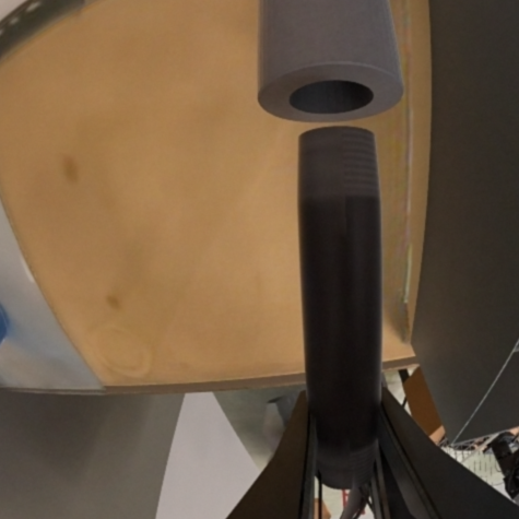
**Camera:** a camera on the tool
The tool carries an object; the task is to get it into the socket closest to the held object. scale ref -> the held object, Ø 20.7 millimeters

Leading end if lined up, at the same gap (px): (335, 150)
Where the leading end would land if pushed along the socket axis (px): (332, 81)
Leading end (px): (336, 137)
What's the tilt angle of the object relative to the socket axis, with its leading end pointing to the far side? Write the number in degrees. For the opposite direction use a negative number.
-1
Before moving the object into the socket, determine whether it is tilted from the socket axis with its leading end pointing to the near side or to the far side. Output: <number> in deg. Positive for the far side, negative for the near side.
-1
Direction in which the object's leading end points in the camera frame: [-0.04, -0.98, -0.18]
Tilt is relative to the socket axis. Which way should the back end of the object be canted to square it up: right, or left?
It should be canted right.
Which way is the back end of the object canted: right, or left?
It's canted left.
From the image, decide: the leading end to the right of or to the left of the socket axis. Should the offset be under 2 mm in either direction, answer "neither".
neither
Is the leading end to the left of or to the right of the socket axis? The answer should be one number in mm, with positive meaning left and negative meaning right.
-0.6
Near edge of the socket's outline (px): (329, 80)
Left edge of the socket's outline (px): (289, 102)
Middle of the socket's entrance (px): (331, 98)
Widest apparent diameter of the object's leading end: 78 px
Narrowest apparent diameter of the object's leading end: 22 px
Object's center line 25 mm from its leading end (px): (340, 235)
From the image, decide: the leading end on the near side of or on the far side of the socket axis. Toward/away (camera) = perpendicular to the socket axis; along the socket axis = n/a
Near side
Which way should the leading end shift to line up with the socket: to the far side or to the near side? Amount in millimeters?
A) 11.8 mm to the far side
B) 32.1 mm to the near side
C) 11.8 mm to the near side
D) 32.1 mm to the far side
A
